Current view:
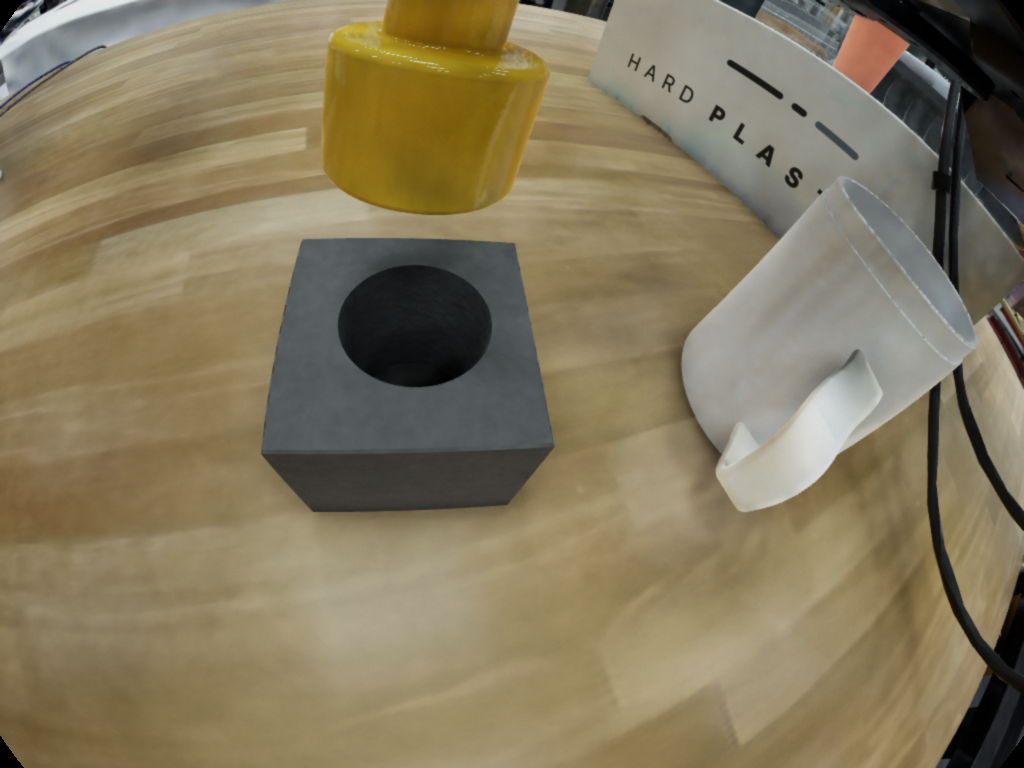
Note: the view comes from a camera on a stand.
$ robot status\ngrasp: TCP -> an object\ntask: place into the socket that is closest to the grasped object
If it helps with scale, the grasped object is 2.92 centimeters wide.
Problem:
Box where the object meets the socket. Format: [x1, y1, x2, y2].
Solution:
[70, 0, 590, 520]
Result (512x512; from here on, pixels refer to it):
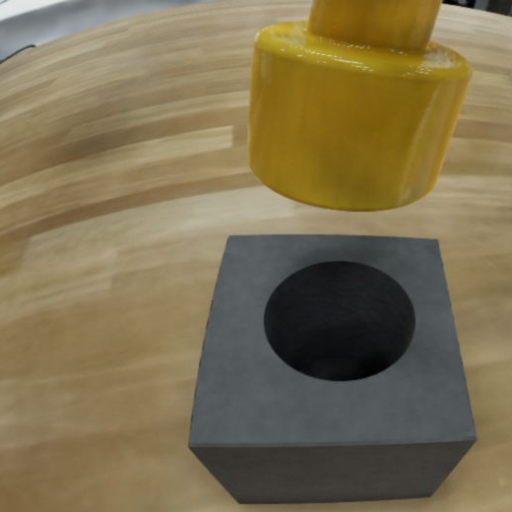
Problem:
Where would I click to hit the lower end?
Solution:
[343, 163]
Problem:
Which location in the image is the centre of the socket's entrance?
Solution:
[339, 314]
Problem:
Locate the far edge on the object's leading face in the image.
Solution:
[347, 127]
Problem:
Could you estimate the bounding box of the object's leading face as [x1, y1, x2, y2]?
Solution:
[247, 126, 434, 216]
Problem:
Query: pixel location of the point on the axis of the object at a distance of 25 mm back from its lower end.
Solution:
[377, 4]
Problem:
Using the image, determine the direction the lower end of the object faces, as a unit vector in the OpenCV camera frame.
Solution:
[-0.27, 0.55, 0.79]
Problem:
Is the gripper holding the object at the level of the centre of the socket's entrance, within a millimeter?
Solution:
No
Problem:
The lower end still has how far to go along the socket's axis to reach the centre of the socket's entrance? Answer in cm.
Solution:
3.08 cm
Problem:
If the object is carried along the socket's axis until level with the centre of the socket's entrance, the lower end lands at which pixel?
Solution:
[335, 293]
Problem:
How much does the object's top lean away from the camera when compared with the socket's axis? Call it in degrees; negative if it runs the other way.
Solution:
+4
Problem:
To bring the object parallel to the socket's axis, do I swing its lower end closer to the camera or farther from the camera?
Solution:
Farther
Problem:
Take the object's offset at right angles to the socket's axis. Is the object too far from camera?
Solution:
Yes
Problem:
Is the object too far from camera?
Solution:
Yes
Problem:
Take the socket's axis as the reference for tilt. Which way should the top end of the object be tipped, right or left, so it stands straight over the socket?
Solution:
It should be tipped left.
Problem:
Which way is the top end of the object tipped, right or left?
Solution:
It's tipped right.
